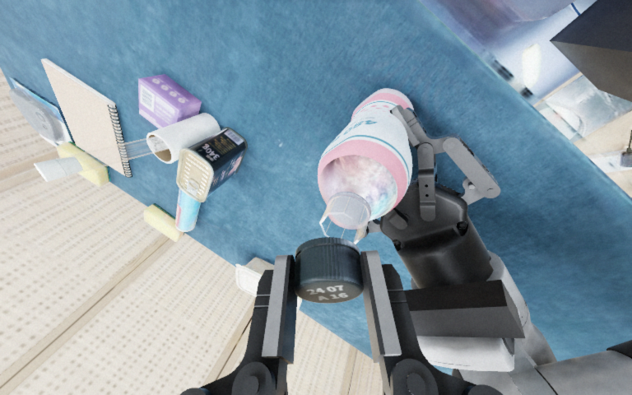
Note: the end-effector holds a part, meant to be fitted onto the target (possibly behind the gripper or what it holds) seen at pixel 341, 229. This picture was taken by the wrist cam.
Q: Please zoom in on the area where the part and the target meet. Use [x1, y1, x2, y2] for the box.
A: [250, 190, 400, 340]
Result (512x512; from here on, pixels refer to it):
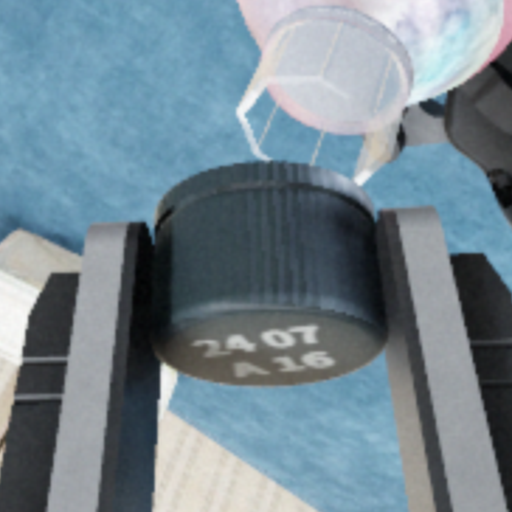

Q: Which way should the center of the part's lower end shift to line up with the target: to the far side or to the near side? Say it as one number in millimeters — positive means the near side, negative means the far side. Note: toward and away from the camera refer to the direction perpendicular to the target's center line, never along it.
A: -0.9

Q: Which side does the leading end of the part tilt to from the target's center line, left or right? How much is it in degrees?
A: Left, 21°

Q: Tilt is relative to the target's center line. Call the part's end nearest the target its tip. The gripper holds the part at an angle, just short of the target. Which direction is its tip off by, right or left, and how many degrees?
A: Left, 21 degrees

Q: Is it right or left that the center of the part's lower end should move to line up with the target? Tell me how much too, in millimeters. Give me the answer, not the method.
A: Right, 2.2 mm

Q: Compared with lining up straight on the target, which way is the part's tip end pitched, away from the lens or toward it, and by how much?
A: Toward the lens, 6°

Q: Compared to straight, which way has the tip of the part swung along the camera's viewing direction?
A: Toward the camera
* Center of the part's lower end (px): [263, 218]
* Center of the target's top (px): [311, 134]
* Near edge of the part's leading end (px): [289, 160]
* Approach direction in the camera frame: [0.34, -0.58, 0.74]
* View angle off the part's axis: 62°
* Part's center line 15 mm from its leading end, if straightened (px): [227, 308]
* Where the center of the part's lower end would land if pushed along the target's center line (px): [300, 125]
